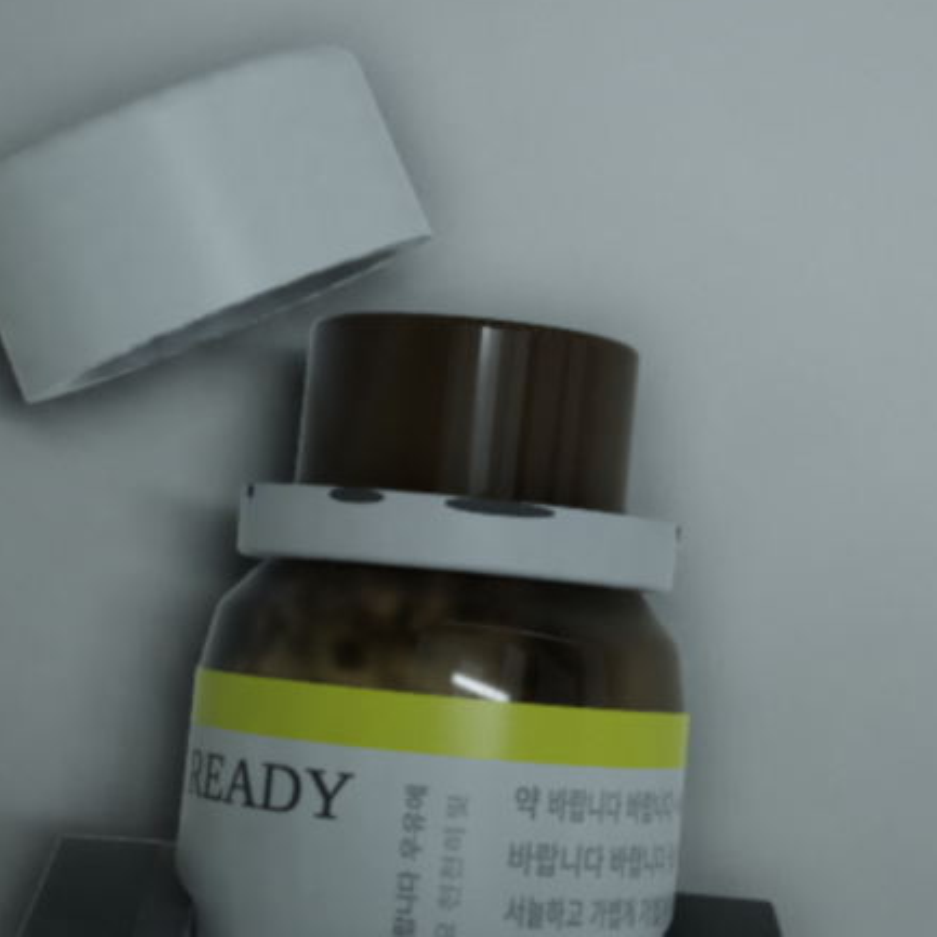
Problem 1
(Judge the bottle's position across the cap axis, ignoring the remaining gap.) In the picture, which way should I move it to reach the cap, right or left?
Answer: left
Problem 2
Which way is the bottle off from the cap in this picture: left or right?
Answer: right
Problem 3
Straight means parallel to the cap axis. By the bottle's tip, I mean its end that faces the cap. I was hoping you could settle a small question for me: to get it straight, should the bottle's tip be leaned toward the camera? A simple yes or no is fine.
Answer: Yes
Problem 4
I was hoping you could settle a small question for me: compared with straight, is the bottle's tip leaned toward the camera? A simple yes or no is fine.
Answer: No
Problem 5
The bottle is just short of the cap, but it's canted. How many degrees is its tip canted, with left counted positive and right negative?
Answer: -28°
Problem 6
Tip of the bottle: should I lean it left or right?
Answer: Left.
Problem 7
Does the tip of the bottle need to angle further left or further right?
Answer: Further left
